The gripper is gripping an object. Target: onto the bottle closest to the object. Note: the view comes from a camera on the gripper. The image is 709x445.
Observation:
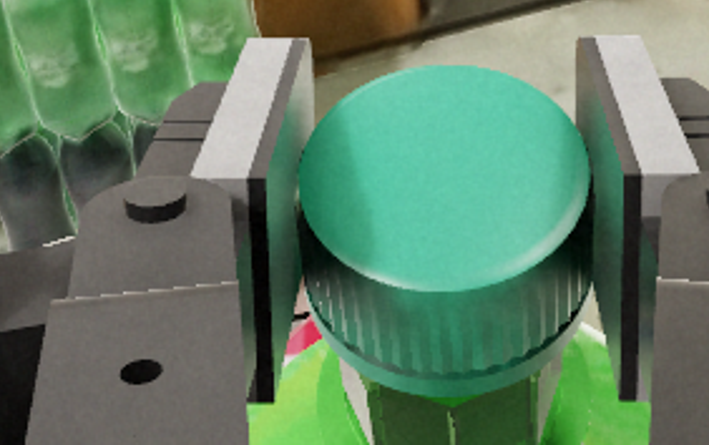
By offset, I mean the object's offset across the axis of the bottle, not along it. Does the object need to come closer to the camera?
No.
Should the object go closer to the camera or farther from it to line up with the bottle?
Farther
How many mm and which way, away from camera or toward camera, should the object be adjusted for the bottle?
2 mm away from the camera.
